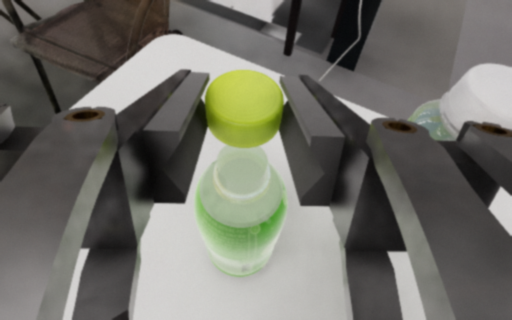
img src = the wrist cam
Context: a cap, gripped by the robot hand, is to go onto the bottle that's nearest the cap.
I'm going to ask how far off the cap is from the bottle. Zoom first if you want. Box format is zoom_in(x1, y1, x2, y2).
zoom_in(120, 40, 290, 210)
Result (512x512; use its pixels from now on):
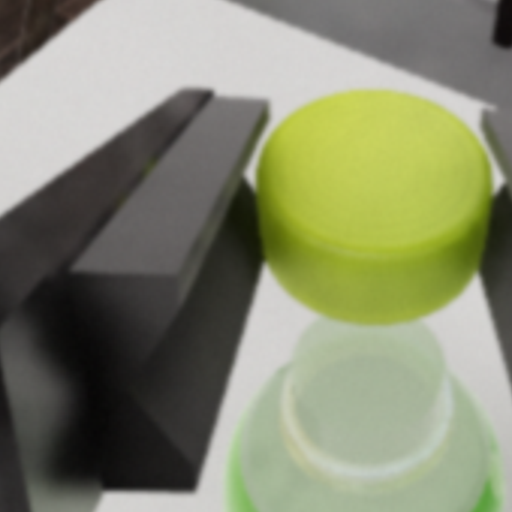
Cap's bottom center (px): (373, 233)
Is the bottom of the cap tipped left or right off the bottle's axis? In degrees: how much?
0.0 degrees
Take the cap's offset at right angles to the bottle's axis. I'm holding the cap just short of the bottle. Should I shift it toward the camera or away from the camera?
I should shift it toward the camera.
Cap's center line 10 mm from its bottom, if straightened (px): (375, 182)
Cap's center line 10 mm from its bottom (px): (375, 182)
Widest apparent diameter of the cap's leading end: 223 px
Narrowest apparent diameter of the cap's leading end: 172 px
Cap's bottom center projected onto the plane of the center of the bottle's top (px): (370, 350)
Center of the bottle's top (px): (368, 365)
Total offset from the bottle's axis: 3 mm
